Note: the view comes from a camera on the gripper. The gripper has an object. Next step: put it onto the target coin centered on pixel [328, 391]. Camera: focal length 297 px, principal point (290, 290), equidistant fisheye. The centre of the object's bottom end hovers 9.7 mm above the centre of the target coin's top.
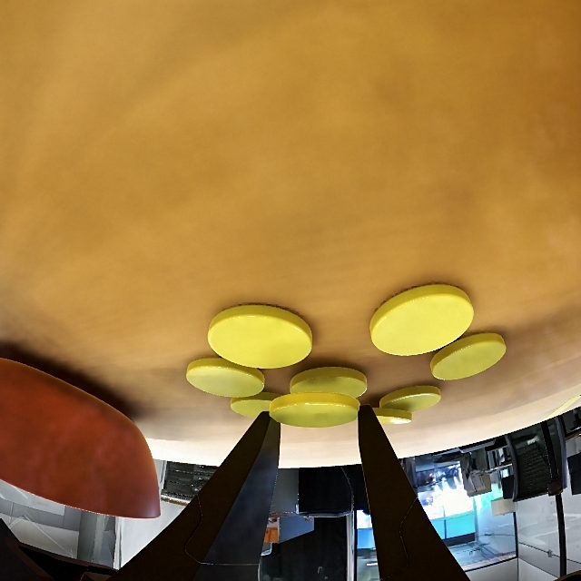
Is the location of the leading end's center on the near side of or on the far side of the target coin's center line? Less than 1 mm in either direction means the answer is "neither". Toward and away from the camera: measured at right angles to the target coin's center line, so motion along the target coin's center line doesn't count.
near side

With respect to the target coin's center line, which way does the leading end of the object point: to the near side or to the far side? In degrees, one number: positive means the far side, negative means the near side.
0
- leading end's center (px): (314, 406)
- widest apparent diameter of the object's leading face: 90 px
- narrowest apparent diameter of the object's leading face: 27 px
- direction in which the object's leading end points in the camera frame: [0.04, -0.77, 0.64]
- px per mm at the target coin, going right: 2.7
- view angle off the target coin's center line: 69°
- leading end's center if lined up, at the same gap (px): (329, 416)
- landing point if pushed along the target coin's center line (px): (314, 378)
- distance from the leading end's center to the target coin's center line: 13.6 mm
